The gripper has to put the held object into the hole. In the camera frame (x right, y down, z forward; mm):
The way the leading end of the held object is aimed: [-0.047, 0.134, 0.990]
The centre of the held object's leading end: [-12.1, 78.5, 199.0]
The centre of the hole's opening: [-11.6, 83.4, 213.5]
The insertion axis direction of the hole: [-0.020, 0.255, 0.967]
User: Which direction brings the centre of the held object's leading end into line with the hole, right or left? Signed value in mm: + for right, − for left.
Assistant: 0.8
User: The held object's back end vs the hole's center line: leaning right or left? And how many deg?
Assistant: right, 2 deg
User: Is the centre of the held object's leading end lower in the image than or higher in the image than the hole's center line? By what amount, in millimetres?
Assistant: higher, 0.9 mm
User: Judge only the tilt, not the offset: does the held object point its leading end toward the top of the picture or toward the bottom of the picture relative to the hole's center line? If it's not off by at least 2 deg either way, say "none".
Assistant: up
